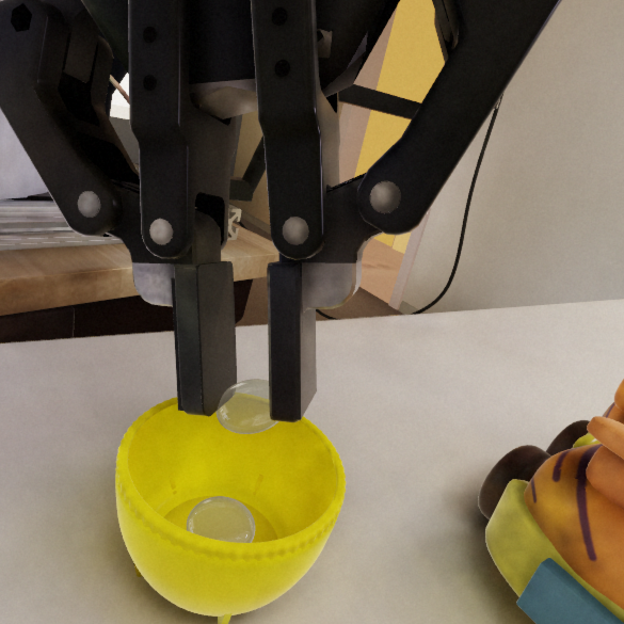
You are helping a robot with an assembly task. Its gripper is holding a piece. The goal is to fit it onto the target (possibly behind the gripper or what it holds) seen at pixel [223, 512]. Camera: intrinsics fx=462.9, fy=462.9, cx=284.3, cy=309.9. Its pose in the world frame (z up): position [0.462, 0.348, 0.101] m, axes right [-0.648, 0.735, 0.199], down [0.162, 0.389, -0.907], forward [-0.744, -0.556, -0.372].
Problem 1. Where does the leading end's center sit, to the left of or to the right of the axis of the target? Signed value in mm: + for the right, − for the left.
2
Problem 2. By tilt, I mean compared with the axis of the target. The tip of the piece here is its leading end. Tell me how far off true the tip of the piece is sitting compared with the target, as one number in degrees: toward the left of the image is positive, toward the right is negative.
-15°
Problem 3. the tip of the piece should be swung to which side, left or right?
left
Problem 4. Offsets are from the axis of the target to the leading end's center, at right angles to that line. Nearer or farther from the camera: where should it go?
nearer
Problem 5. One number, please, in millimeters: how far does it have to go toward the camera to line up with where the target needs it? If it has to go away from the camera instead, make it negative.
+3 mm
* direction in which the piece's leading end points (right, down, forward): [0.07, 0.91, 0.41]
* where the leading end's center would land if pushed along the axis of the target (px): [233, 506]
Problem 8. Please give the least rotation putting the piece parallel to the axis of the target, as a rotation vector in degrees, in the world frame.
[-10, -11, 0]
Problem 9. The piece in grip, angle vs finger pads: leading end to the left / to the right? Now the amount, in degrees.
0°
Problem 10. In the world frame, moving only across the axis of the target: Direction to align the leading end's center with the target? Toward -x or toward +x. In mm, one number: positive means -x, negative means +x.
-4
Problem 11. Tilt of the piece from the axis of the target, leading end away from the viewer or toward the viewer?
away
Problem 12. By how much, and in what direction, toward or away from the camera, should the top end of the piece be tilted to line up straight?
2° away from the camera
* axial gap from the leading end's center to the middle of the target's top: 33 mm
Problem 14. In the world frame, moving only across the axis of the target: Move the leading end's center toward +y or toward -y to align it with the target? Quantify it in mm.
0 mm
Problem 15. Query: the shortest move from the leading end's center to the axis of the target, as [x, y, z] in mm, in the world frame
[3.7, 0.1, 0.0]
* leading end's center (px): [252, 413]
